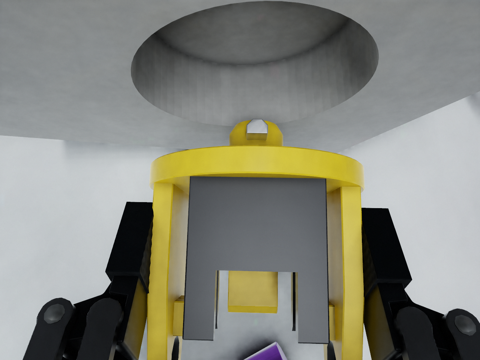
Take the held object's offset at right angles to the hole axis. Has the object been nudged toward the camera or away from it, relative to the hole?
Away from it
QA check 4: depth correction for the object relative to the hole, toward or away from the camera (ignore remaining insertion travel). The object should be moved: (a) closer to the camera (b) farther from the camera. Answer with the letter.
a
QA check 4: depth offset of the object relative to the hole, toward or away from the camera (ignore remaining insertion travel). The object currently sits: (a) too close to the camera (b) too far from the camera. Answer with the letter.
b
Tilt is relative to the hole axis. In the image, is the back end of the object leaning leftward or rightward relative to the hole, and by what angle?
Leftward, 3.7°
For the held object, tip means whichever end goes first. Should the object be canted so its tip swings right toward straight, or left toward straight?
Left
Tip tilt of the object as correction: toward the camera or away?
As correction, the tip should be tilted 1.7° away from the camera.
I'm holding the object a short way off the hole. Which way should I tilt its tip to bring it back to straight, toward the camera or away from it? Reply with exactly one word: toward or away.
away
